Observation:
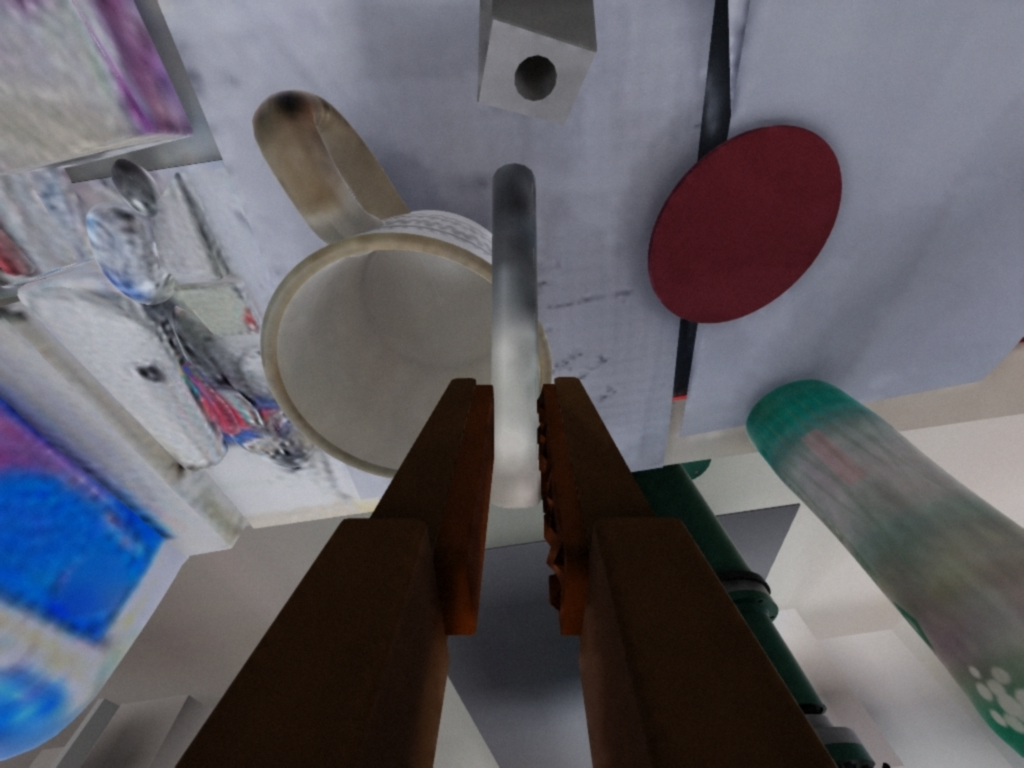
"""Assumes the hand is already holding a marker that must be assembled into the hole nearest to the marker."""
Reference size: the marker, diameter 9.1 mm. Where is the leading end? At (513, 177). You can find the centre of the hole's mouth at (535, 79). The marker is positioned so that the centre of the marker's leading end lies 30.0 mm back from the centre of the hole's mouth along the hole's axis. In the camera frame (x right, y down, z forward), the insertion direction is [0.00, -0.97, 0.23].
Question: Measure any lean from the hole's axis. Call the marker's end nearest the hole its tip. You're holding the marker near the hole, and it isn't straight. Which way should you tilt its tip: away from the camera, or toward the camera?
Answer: away

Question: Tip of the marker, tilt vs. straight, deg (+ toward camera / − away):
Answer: 4°

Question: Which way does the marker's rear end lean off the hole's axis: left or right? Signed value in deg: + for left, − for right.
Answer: 0

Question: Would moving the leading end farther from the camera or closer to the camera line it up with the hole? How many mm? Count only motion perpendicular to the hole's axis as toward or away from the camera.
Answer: 2.9 mm farther

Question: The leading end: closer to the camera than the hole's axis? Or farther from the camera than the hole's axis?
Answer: Closer

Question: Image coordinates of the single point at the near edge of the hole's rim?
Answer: (535, 55)

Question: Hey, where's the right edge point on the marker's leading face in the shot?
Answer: (535, 176)

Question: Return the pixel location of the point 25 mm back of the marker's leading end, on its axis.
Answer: (514, 291)

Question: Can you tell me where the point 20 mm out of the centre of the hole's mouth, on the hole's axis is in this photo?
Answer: (537, 149)

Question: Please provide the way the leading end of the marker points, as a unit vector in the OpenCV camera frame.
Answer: [0.00, -0.99, 0.16]

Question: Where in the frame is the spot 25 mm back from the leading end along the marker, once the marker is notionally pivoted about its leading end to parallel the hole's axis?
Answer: (514, 287)

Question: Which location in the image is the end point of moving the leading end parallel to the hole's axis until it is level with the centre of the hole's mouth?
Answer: (513, 67)

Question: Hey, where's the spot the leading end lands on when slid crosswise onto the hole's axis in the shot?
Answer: (538, 187)
